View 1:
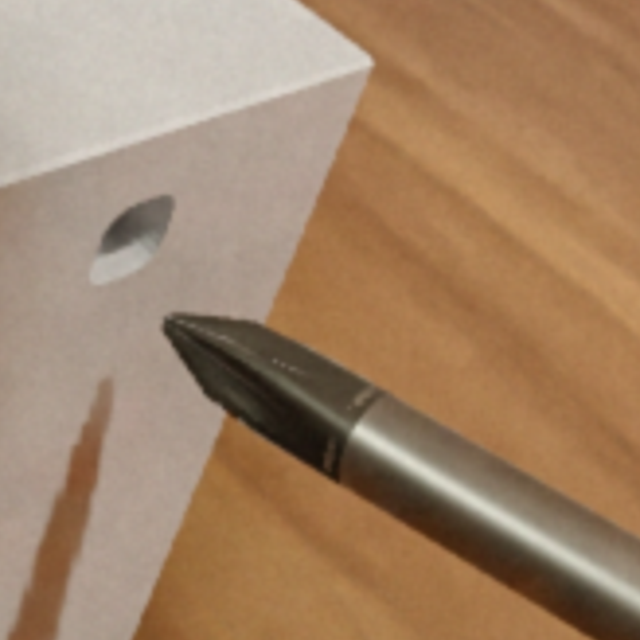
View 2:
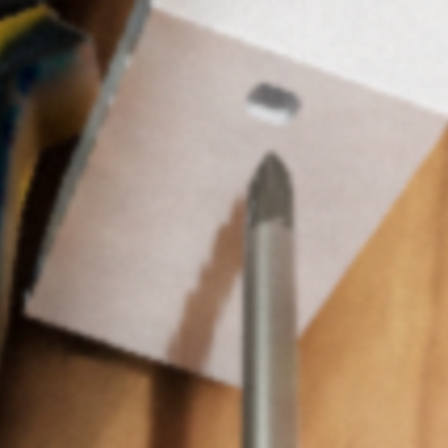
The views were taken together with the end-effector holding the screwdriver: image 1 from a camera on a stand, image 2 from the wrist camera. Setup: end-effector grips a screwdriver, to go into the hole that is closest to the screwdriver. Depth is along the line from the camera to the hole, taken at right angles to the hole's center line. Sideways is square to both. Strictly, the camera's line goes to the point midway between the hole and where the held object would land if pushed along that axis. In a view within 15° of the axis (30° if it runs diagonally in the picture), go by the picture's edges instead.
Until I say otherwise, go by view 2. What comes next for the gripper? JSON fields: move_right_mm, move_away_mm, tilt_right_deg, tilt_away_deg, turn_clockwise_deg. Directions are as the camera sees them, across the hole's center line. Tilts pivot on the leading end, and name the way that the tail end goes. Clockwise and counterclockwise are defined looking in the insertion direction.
{"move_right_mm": -0.9, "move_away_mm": -5.2, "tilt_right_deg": -8, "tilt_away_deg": 8, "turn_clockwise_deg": 0}
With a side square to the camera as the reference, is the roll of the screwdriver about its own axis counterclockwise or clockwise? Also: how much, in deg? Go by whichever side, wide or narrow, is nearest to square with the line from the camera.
Can't tell exactly from this view: probably between 31° clockwise and 1° counterclockwise. A closer look or another angle would help.
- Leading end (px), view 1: [166, 320]
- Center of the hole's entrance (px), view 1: [133, 239]
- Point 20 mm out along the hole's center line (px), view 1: [372, 458]
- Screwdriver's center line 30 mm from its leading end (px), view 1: [597, 578]
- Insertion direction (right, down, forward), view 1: [-0.71, -0.53, 0.47]
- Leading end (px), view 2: [270, 153]
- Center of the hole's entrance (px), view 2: [272, 104]
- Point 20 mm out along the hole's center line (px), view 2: [244, 234]
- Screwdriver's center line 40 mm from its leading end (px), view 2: [268, 413]
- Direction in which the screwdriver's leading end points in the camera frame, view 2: [0.04, -0.71, 0.71]
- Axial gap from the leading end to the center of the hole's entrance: 3 mm
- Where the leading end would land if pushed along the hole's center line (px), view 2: [273, 135]
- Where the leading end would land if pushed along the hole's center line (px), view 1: [134, 290]
